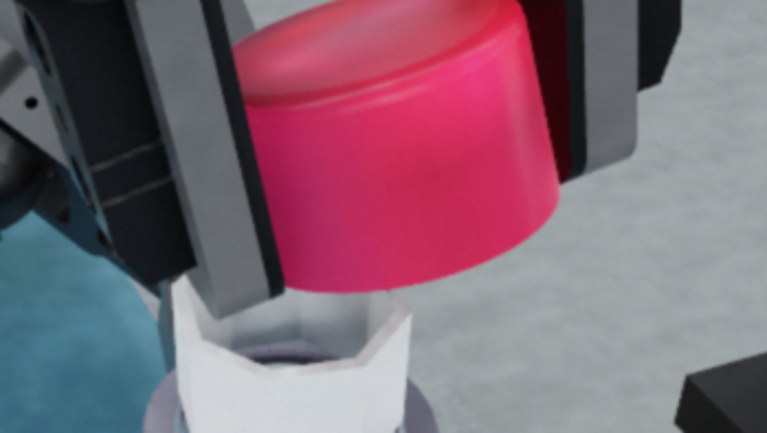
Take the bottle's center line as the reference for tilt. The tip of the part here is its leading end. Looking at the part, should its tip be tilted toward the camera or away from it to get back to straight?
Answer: away
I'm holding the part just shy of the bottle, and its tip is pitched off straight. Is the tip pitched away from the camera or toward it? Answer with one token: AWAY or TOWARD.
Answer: TOWARD
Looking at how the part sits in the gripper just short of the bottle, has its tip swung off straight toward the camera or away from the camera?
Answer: Its tip has swung 13° toward the camera.
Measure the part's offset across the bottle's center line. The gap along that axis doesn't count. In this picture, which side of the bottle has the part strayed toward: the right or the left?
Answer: It has strayed toward the right.
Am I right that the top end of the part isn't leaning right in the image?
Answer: Yes
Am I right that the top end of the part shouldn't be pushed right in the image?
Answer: No
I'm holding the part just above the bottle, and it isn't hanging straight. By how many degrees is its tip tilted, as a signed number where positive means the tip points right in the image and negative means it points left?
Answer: 15°
